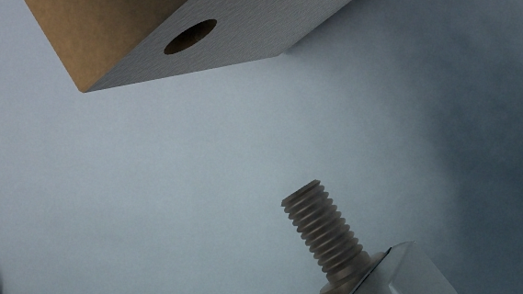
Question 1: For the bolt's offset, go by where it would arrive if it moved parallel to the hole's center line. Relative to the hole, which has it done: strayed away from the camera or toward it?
away
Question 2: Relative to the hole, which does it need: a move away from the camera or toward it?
toward
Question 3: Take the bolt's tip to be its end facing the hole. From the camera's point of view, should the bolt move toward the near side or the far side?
Toward the near side.
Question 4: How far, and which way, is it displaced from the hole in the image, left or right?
1.7 mm right
